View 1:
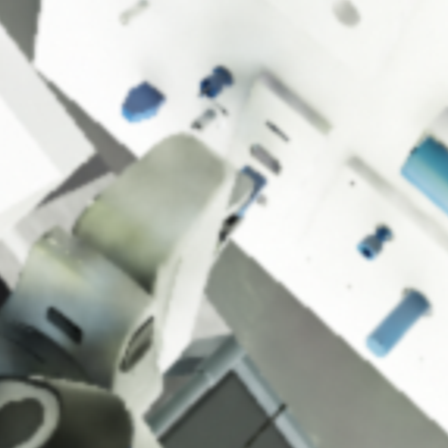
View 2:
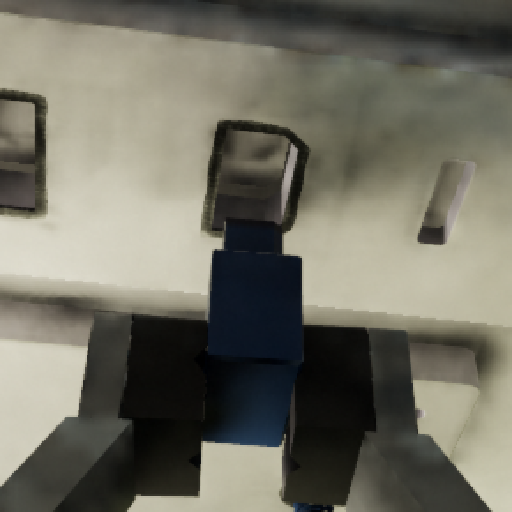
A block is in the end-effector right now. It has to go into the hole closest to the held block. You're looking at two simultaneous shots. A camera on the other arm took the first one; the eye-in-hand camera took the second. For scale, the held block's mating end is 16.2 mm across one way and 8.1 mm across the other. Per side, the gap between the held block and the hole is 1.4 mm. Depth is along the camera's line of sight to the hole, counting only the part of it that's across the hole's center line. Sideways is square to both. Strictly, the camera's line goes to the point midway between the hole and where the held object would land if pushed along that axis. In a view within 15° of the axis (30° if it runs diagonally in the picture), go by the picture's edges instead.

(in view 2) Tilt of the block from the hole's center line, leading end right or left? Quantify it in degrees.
0°
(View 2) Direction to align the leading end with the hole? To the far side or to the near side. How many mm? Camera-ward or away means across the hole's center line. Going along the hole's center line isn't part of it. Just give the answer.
near side, 2.6 mm
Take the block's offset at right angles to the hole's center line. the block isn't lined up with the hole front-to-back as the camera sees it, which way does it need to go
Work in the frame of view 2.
forward, toward the camera
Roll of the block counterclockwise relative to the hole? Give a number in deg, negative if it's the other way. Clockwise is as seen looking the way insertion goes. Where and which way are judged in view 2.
2
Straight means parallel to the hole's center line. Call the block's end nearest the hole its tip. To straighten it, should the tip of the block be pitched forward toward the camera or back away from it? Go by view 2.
The tip should be pitched back away from the camera.
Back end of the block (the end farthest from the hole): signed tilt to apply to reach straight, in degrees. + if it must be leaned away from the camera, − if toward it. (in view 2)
-6°
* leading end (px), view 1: (256, 175)
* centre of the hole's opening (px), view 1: (266, 159)
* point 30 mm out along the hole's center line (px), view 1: (233, 190)
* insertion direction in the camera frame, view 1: [0.69, -0.61, 0.39]
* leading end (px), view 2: (249, 257)
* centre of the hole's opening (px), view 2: (254, 186)
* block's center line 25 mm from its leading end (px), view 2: (245, 408)
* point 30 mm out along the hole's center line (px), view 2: (252, 339)
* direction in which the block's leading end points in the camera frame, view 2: [0.02, -0.78, 0.62]
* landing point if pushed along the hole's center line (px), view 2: (250, 199)
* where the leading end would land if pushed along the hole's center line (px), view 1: (269, 162)
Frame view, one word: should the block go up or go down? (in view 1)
up
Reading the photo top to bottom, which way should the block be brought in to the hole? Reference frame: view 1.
Toward the top
